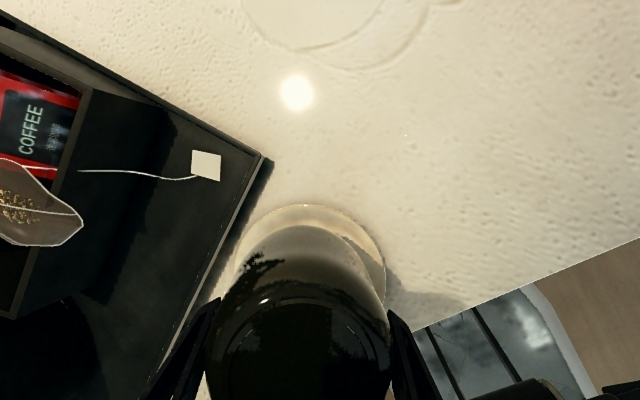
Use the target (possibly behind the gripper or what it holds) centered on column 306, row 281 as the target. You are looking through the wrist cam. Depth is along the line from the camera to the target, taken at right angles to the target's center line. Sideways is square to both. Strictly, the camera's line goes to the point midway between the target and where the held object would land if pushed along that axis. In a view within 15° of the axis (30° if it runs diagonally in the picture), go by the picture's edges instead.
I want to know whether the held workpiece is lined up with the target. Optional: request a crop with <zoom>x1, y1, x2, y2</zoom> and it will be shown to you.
<zoom>150, 120, 430, 400</zoom>
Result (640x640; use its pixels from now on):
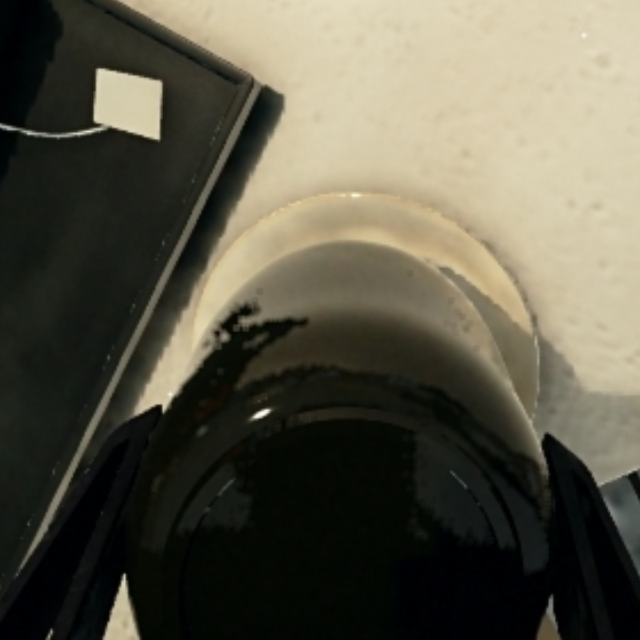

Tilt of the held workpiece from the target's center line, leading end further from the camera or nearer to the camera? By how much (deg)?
further, 9°

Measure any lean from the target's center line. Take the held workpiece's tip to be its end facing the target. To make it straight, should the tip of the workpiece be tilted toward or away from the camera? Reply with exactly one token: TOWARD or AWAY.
TOWARD

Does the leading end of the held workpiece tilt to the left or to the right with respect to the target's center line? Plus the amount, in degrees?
left, 8°

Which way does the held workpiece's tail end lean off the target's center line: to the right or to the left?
right

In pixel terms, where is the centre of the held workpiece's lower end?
(348, 383)

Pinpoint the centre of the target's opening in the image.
(358, 368)

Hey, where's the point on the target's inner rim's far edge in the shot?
(297, 503)

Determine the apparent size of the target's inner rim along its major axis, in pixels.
333 px

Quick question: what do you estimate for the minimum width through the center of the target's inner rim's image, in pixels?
306 px

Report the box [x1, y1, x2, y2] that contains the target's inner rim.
[202, 205, 527, 521]

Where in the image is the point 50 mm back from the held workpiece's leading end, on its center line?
(346, 462)

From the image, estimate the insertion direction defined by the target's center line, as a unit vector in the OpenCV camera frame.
[0.14, -0.12, 0.98]

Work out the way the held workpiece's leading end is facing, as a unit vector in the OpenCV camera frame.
[-0.06, -0.03, 1.00]

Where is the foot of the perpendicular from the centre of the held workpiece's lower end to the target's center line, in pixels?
(349, 387)

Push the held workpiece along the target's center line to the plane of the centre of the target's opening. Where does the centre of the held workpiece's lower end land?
(357, 364)
